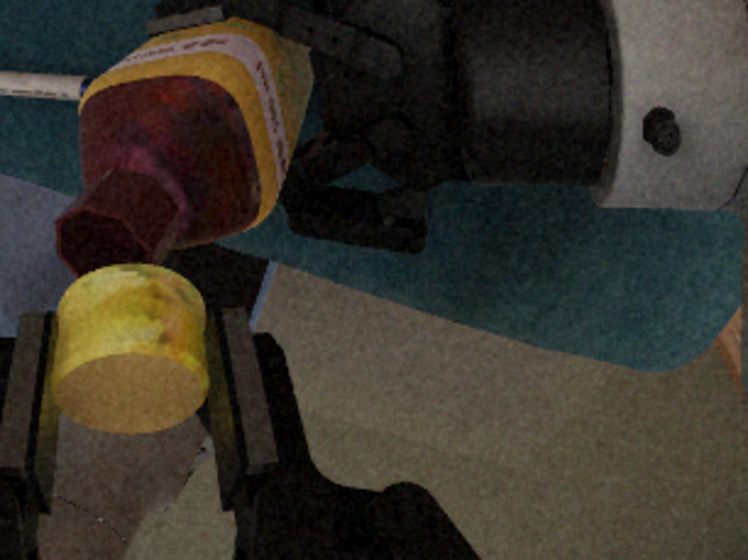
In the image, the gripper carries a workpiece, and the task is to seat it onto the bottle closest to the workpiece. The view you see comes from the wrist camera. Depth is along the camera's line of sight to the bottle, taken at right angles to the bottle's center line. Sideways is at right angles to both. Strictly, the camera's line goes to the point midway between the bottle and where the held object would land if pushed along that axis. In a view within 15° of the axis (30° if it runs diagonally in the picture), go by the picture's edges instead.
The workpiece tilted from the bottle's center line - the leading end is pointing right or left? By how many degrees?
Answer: left, 21.1 deg
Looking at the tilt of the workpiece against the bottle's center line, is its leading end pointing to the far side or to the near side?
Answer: far side
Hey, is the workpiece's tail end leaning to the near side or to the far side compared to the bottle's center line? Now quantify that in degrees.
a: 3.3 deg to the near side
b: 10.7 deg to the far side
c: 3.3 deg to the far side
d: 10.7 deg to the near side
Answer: d
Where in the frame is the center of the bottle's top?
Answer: [101, 253]
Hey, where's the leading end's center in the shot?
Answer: [131, 317]
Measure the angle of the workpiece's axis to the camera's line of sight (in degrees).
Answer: 45.1 deg
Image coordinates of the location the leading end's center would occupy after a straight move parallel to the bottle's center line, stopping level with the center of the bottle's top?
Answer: [151, 283]
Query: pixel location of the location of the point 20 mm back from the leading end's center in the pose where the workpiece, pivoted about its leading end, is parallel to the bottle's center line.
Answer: [92, 381]
